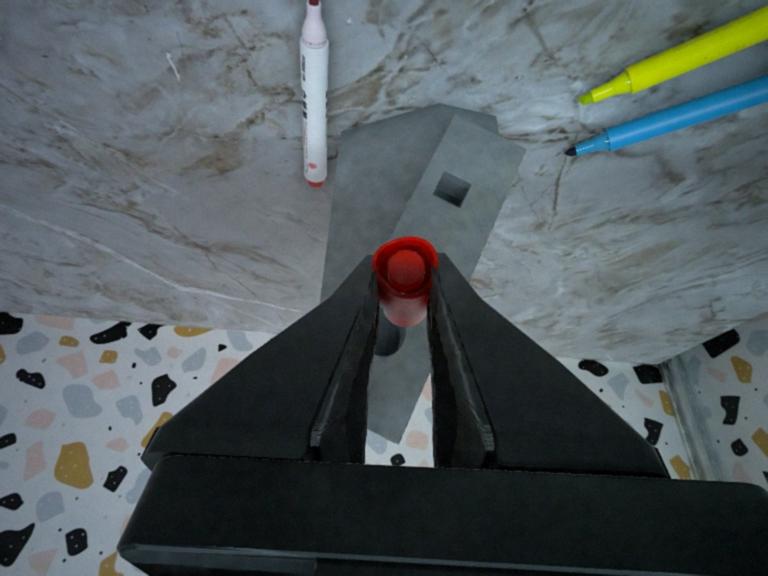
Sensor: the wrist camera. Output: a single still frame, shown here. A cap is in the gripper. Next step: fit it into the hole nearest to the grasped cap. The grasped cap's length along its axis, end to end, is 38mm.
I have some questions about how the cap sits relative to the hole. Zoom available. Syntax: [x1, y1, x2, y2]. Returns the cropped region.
[340, 220, 520, 400]
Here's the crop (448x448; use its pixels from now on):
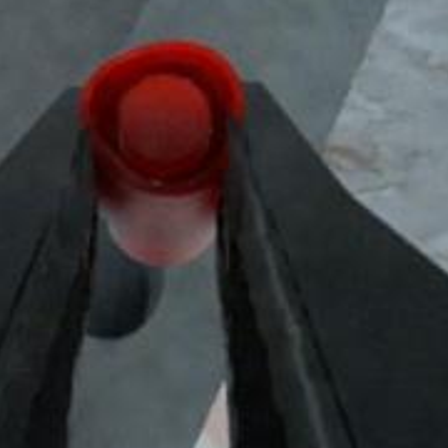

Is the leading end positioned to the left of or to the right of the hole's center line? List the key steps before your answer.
Leading end at (163, 211), hole at (105, 276)
Gap along the axis ≈ 38.2 mm
Pushed straight in, it lands at (123, 268)
Its miss has a component of 18.5 px to the right
Scale that way ≈ 5.77 px/mm
Offset = 18.5 / 5.77 = 3.2 mm
Answer: Right

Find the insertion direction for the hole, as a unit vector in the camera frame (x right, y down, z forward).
[-0.13, 0.30, 0.95]

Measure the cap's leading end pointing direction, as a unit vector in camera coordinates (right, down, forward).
[0.05, 0.31, 0.95]

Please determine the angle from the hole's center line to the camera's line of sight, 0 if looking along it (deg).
13

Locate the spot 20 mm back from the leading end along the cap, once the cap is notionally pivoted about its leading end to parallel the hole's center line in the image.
(193, 167)
